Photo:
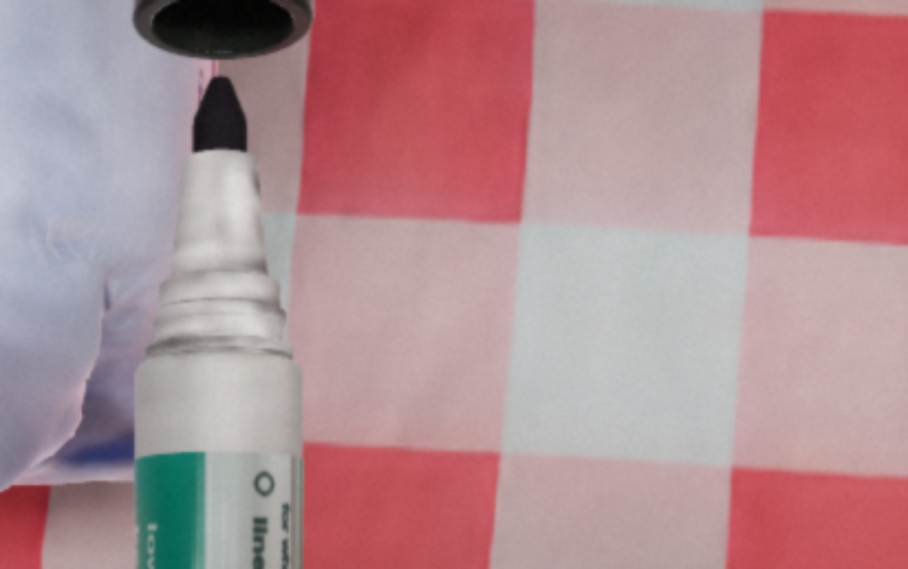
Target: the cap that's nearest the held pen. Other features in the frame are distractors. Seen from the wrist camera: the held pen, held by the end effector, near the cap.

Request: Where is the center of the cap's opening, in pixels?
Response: (222, 25)

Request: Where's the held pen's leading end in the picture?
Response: (220, 78)

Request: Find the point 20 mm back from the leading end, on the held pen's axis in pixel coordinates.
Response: (219, 294)

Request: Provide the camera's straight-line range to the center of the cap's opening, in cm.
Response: 16.1 cm

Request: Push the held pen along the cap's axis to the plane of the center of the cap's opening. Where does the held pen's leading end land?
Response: (220, 45)

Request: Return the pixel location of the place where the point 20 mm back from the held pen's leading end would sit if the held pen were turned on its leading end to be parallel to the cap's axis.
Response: (216, 292)

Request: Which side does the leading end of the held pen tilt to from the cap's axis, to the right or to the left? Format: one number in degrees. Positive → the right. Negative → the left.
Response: -1

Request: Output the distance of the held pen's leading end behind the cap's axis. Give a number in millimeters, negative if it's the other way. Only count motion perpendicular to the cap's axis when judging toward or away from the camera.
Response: 4.6

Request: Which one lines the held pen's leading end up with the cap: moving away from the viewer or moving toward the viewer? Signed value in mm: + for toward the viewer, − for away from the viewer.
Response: 4.6

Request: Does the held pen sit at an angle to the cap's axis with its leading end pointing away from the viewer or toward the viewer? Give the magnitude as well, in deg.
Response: 2° toward

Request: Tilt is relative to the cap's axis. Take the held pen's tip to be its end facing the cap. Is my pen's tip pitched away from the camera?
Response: No.
